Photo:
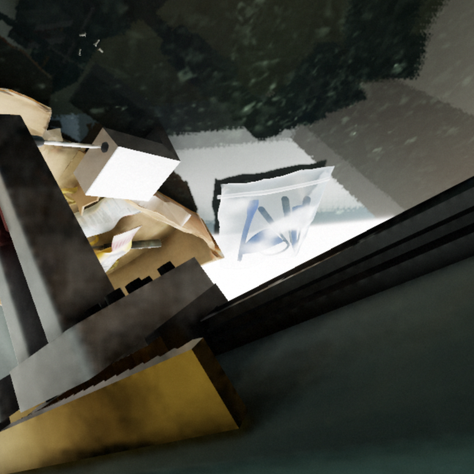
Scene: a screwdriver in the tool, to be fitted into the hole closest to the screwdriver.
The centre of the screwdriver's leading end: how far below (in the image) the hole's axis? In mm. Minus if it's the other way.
0

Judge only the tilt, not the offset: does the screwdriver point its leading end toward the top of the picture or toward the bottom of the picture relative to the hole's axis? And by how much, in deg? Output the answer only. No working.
up, 6°

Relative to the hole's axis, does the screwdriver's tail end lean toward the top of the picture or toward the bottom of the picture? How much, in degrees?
down, 6°

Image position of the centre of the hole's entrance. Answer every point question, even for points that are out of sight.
(104, 147)

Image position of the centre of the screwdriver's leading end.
(100, 147)

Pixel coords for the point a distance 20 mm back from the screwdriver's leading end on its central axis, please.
(66, 144)

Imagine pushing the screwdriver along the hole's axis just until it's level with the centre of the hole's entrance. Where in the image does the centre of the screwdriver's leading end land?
(105, 148)

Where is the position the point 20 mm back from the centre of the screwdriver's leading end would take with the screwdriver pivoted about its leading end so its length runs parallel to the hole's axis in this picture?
(66, 139)

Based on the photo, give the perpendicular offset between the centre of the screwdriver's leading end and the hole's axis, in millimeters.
0 mm
